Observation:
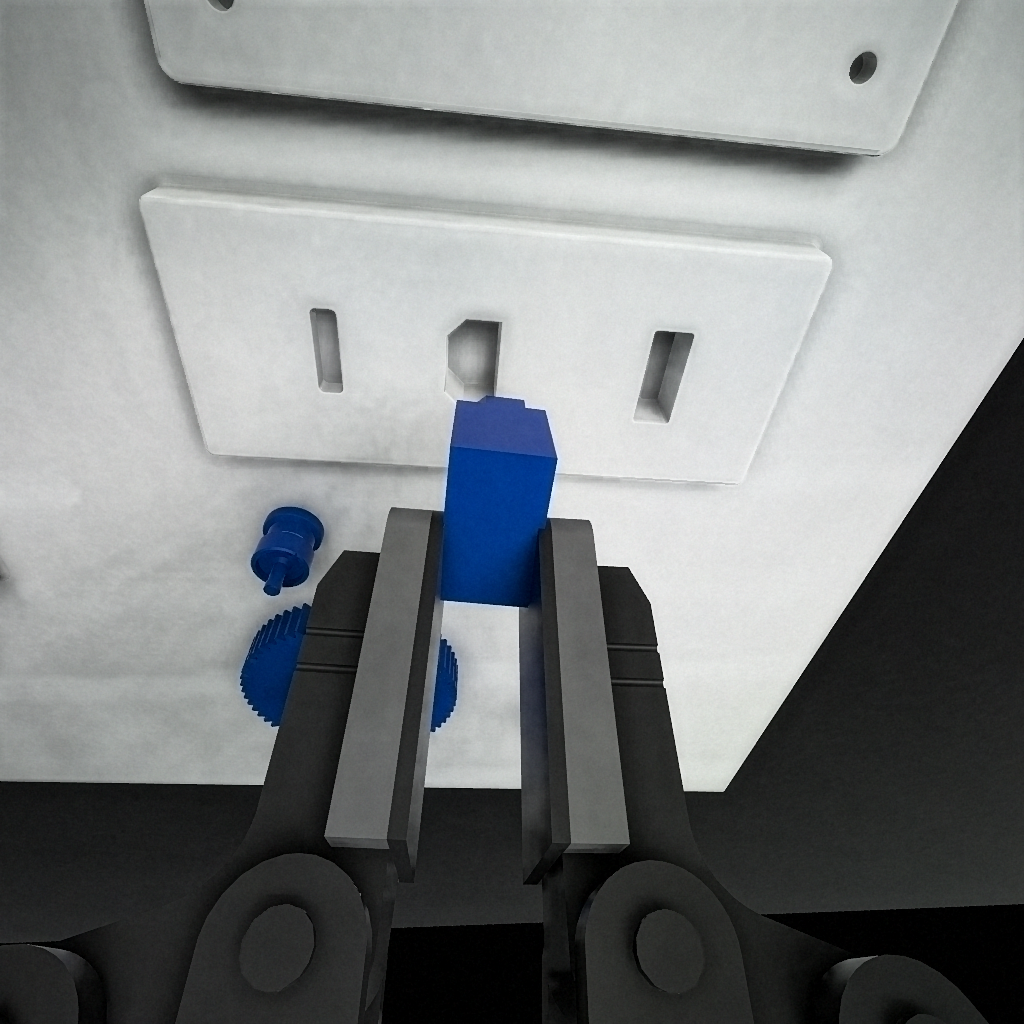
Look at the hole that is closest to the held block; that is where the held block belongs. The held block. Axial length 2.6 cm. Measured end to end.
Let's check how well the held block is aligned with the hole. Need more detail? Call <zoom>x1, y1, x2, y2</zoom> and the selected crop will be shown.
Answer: <zoom>310, 280, 680, 650</zoom>
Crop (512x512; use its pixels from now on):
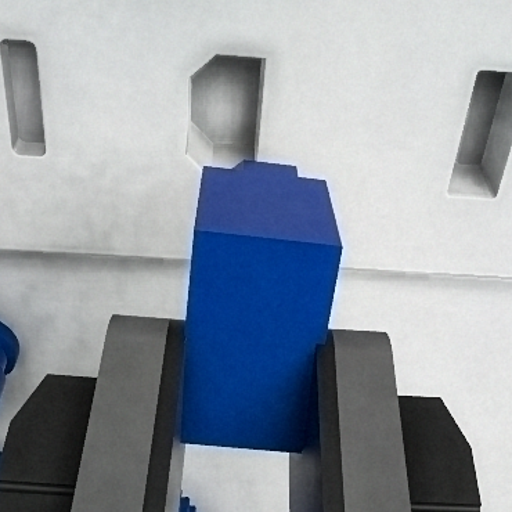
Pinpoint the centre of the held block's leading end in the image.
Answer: (251, 232)
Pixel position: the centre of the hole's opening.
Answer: (224, 121)
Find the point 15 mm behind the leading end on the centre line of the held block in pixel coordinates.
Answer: (252, 291)
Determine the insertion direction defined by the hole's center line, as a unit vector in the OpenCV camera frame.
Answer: [-0.03, -0.64, 0.77]
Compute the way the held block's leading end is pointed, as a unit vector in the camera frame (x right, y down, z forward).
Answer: [-0.03, -0.48, 0.88]
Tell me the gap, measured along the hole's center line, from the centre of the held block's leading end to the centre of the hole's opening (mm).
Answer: 27.5
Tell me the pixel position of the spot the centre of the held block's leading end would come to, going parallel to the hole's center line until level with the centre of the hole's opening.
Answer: (251, 122)
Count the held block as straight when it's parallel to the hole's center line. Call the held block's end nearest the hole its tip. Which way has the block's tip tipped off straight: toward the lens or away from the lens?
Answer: Away from the lens, by 11°.
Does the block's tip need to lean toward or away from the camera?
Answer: It needs to lean toward the camera.
